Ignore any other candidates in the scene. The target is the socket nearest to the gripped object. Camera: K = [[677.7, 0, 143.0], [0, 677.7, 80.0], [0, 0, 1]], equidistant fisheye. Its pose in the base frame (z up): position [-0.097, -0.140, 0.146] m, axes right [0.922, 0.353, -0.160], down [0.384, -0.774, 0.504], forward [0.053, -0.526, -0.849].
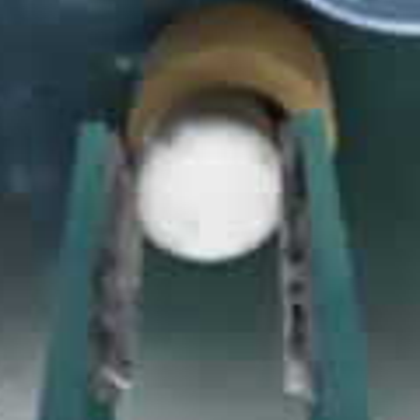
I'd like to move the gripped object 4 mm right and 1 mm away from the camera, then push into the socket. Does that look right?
Not yet. Swing the gripped object's rear end 12° away from the camera, pivoting on its leading end. Then make that move, and slide it straight in.
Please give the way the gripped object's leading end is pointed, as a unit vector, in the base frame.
[0.04, -0.21, -0.98]
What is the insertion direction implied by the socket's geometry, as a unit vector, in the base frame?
[0.00, 0.00, -1.00]
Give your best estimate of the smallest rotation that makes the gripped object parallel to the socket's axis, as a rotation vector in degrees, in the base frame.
[12, 2, 0]
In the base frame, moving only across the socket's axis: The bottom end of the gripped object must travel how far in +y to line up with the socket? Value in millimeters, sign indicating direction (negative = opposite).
0
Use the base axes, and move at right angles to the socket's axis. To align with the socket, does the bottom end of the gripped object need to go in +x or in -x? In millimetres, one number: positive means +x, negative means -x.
4
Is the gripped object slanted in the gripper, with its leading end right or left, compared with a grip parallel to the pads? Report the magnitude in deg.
0°
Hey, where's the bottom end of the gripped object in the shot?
(210, 147)
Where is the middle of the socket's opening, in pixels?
(230, 142)
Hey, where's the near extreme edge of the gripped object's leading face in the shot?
(216, 85)
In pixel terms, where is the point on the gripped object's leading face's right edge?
(274, 153)
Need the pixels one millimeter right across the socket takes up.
4.5
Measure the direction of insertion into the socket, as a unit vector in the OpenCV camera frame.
[0.16, -0.50, 0.85]
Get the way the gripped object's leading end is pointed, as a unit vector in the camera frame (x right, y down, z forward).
[0.12, -0.31, 0.94]
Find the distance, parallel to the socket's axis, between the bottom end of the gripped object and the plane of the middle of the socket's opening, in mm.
4 mm
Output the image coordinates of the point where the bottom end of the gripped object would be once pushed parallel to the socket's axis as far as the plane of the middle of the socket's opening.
(212, 135)
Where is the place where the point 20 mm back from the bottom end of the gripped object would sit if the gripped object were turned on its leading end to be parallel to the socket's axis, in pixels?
(201, 208)
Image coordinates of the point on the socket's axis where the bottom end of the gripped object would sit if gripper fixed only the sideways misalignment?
(229, 154)
